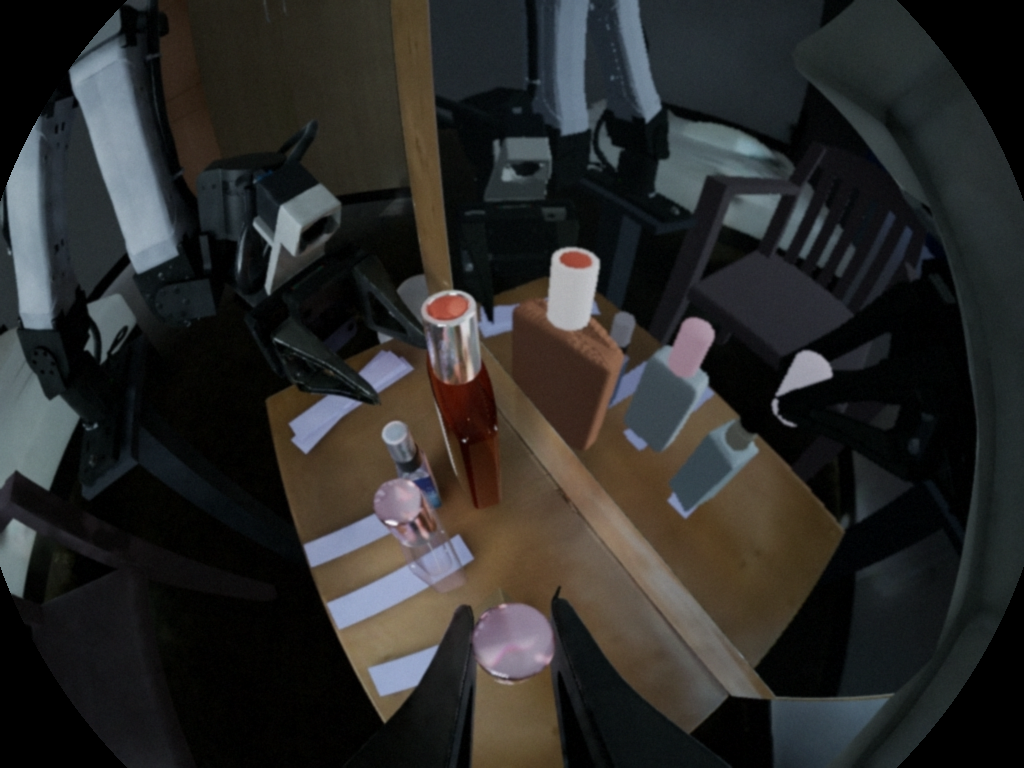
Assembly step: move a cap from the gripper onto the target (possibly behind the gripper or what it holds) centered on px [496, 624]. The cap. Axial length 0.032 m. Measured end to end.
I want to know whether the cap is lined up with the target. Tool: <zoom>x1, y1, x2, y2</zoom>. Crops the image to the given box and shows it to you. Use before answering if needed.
<zoom>410, 580, 580, 750</zoom>
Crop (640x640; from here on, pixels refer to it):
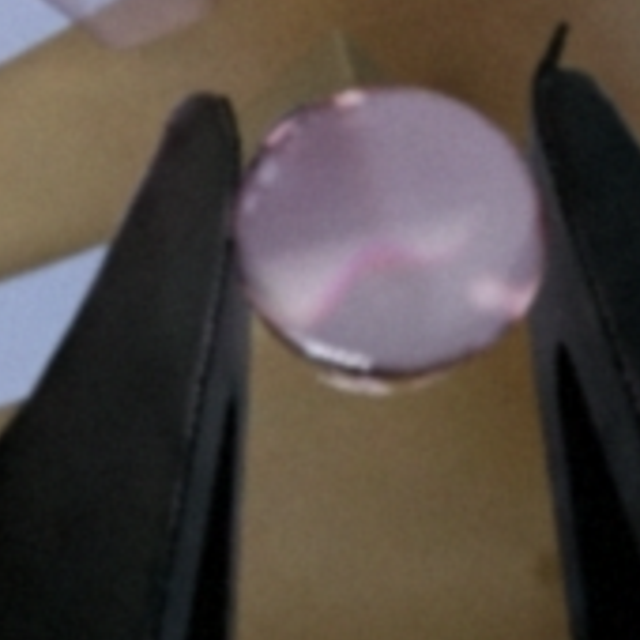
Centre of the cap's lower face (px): (381, 280)
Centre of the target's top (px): (325, 167)
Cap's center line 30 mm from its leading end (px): (390, 227)
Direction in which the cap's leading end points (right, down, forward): [-0.02, 0.74, 0.67]
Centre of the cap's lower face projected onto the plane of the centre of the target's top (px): (380, 273)
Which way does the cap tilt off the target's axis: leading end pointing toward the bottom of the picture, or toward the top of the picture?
Down
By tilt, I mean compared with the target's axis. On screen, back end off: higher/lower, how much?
Higher, 9°
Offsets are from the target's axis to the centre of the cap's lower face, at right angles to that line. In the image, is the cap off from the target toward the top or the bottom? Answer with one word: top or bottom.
bottom
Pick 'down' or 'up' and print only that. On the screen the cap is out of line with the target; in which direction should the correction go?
up
